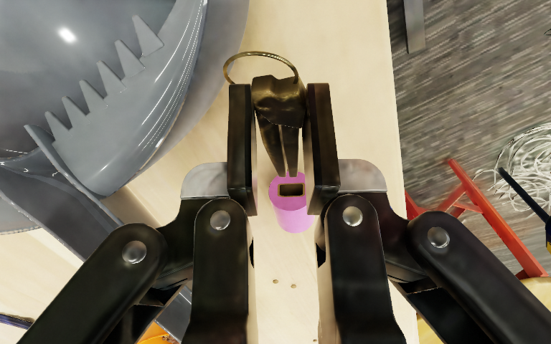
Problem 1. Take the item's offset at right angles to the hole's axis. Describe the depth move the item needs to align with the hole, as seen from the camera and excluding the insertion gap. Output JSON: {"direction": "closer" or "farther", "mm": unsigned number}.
{"direction": "farther", "mm": 7.4}

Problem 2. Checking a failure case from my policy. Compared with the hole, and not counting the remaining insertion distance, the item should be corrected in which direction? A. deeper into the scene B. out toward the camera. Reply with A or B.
A

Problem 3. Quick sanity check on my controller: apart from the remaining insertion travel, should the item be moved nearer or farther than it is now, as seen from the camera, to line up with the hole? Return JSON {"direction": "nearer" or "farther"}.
{"direction": "farther"}

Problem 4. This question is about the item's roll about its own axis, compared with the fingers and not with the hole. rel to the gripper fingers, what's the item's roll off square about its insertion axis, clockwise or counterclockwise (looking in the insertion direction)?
clockwise

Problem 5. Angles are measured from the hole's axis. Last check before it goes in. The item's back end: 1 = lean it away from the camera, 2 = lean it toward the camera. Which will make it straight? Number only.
1

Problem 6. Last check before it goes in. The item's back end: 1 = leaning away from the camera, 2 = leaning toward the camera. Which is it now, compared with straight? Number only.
2

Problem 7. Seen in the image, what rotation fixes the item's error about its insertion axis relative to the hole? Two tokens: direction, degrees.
anticlockwise 7

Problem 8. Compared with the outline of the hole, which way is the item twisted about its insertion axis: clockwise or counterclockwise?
It's twisted clockwise.

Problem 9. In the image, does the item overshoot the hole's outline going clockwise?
Yes.
